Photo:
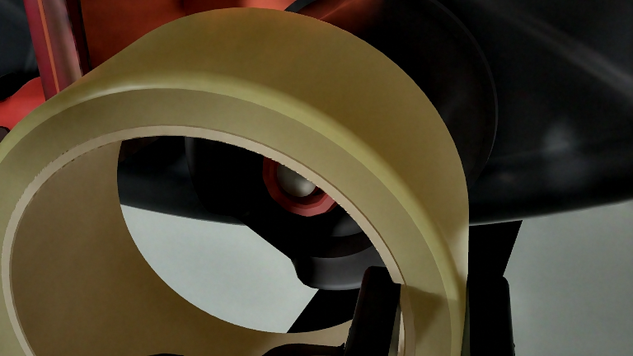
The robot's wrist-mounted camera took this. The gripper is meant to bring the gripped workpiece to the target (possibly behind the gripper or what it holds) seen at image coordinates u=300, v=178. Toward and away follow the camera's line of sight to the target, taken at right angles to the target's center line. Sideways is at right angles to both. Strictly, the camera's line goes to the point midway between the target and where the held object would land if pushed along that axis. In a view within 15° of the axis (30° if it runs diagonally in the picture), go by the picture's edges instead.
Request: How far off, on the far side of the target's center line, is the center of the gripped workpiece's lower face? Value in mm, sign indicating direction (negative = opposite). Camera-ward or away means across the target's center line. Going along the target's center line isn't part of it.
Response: 4.8
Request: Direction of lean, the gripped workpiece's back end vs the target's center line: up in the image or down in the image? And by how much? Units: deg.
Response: Down, 10°
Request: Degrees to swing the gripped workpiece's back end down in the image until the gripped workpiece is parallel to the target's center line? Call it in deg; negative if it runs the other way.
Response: -10
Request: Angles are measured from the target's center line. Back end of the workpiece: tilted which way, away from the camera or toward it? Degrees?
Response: Toward the camera, 7°
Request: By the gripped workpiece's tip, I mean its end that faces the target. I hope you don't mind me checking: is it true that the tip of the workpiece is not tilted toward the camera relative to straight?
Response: Yes
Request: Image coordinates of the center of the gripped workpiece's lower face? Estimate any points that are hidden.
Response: [264, 205]
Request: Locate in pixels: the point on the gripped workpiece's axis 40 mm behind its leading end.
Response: [214, 297]
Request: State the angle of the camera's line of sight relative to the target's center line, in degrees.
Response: 34°
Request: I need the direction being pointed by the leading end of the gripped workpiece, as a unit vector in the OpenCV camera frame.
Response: [0.19, -0.43, 0.88]
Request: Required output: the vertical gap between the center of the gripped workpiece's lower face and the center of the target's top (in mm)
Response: 12.5 mm
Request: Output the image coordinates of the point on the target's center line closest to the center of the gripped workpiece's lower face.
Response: [279, 198]
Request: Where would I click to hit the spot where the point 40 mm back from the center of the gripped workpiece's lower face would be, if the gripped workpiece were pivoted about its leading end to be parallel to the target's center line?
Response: [176, 288]
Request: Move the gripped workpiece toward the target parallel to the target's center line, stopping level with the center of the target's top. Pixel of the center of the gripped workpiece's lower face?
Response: [285, 185]
